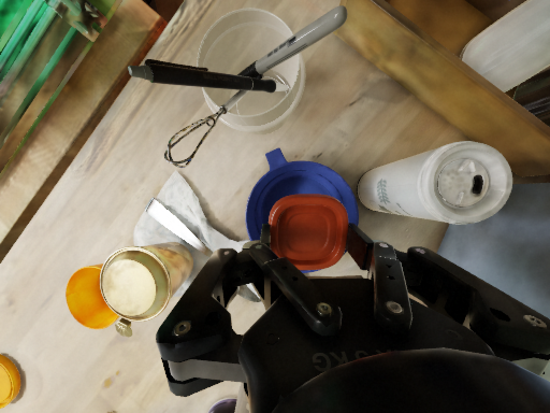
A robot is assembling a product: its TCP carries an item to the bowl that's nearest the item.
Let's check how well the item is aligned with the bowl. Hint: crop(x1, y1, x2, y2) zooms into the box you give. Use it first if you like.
crop(170, 110, 420, 360)
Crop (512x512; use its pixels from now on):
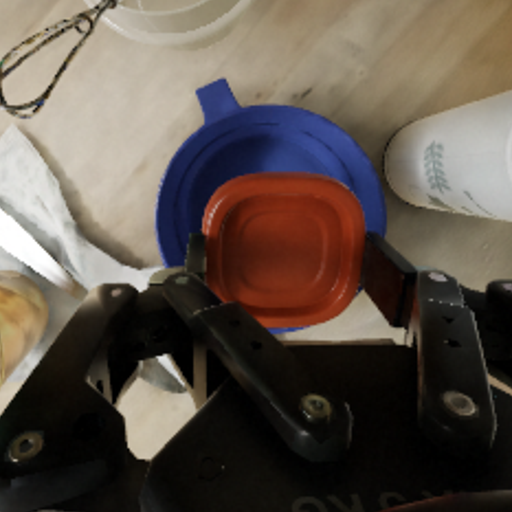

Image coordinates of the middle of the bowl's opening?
(267, 221)

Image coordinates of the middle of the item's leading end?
(280, 249)

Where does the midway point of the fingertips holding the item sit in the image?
(278, 247)

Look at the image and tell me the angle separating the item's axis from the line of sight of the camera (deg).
25 degrees

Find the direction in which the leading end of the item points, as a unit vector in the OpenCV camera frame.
[-0.02, -0.26, 0.97]

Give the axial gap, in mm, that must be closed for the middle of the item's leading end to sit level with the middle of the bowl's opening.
Can't tell exactly when looking along the axis: roughly 1 to 19 mm. A look from the side would help.

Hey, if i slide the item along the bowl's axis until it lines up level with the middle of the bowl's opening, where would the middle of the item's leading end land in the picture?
(278, 244)

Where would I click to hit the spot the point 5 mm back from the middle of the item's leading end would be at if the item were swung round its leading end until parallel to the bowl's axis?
(281, 251)

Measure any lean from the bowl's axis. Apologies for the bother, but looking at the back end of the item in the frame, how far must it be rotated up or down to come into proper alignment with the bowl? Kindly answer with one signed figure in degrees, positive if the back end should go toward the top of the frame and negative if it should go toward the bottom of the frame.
+12°

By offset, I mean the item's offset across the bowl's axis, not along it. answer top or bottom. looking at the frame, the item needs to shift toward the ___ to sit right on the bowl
top

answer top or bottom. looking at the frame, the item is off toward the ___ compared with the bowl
bottom

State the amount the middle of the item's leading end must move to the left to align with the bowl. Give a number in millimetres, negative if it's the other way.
5.0

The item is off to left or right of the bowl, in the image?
Right
